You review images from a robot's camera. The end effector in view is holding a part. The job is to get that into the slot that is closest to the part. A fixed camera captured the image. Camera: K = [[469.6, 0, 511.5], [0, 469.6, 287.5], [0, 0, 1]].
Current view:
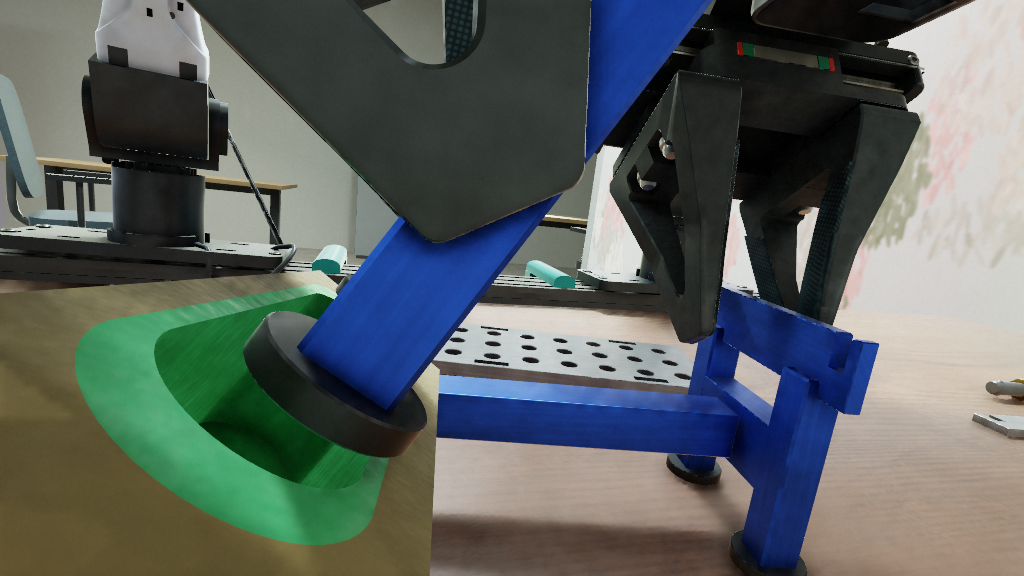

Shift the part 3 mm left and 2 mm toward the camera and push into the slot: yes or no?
No. Tilt the part's tail end 4° right, pivoting on its leading end. Turn it 4° clockwise, as seen from its tail end. Then make that move, and push it straight in.
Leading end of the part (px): (361, 344)
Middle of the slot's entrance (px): (331, 354)
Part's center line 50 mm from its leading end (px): (540, 116)
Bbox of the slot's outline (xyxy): [156, 293, 403, 485]
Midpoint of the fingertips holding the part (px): (476, 211)
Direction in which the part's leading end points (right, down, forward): [-0.61, 0.79, -0.03]
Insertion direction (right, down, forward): [-0.66, 0.75, -0.05]
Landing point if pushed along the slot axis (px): (346, 360)
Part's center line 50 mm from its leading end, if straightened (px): (552, 130)
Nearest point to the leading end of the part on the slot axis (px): (347, 336)
